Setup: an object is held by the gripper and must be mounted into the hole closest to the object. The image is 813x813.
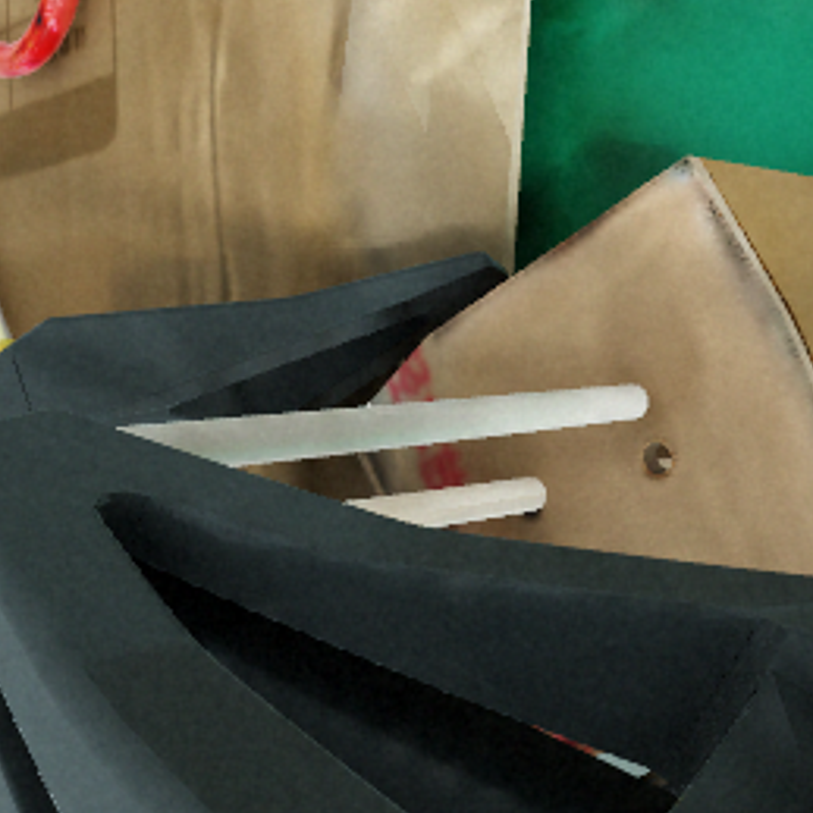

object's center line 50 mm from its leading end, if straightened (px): (403, 446)
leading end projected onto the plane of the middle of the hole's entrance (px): (638, 400)
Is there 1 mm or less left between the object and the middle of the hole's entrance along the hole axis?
yes
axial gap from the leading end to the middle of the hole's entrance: 1 mm
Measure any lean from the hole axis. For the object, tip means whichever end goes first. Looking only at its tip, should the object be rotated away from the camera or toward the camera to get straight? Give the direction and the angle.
Away from the camera, 3°
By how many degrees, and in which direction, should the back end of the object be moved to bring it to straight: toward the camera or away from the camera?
3°, toward the camera
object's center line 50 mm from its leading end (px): (381, 427)
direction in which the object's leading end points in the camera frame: [0.60, -0.04, 0.80]
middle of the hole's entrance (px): (657, 458)
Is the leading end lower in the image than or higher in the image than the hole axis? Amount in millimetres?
higher, 9 mm
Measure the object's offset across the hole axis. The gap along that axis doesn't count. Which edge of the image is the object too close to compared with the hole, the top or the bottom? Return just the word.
top
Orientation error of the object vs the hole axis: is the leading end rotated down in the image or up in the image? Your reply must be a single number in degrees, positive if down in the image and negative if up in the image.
+3
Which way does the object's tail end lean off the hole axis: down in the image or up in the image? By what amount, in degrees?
up, 3°
